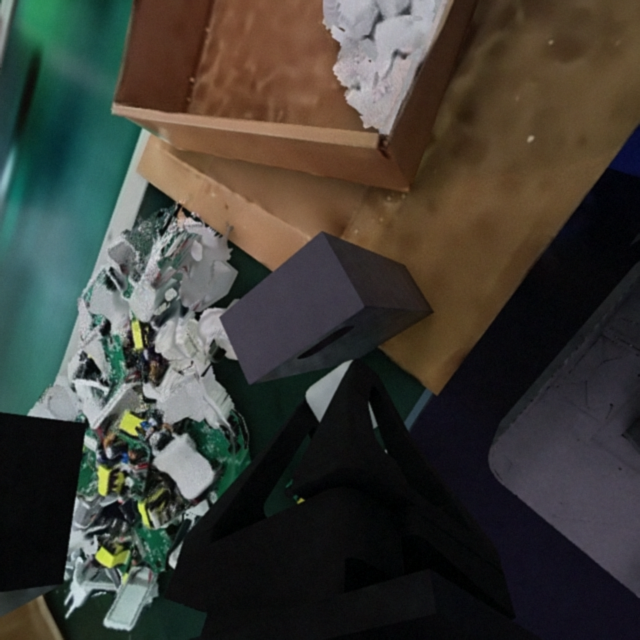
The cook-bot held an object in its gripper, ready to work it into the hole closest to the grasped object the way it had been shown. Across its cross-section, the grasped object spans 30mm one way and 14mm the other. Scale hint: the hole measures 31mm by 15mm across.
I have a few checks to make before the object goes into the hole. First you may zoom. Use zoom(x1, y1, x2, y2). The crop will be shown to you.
zoom(240, 290, 380, 430)
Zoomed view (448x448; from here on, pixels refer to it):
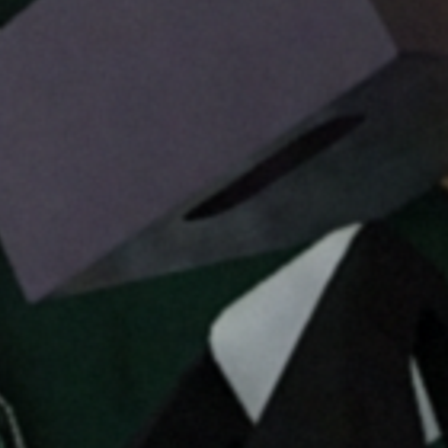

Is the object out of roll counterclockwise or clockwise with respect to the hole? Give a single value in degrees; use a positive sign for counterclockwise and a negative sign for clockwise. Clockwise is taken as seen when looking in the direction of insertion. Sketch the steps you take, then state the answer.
Across its leading end, its midline runs from (216, 318) to (356, 217)
Matched to the hole, that would run from (219, 316) to (353, 218)
So it's rolled about 4° clockwise
Final answer: -4

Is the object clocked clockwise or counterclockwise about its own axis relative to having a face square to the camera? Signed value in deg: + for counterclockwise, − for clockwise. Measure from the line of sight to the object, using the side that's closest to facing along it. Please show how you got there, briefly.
Across its leading end, its midline runs from (216, 318) to (356, 217)
Square to the camera, that would run from (204, 319) to (363, 219)
So it's rolled about 25° counterclockwise
Final answer: 25

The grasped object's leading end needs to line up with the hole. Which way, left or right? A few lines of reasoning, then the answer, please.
Leading end at (284, 269), hole at (273, 169)
Gap along the axis ≈ 13.7 mm
Pushed straight in, it lands at (241, 184)
Its miss has a component of 35.3 px left
Scale that way ≈ 6.9 px/mm
Offset = 35.3 / 6.9 = 5.1 mm
Final answer: Right

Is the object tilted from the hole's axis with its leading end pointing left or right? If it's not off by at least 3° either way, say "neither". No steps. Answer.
Left

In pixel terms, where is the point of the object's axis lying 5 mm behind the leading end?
(303, 299)

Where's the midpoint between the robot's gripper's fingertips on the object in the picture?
(319, 308)

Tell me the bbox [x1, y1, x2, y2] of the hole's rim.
[182, 114, 366, 221]

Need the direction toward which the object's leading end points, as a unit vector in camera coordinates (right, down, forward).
[-0.52, -0.81, 0.26]

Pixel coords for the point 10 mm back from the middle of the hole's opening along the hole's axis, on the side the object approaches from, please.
(304, 230)

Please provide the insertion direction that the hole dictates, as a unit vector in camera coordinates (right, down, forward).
[-0.45, -0.85, 0.26]

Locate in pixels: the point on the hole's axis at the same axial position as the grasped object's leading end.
(316, 253)
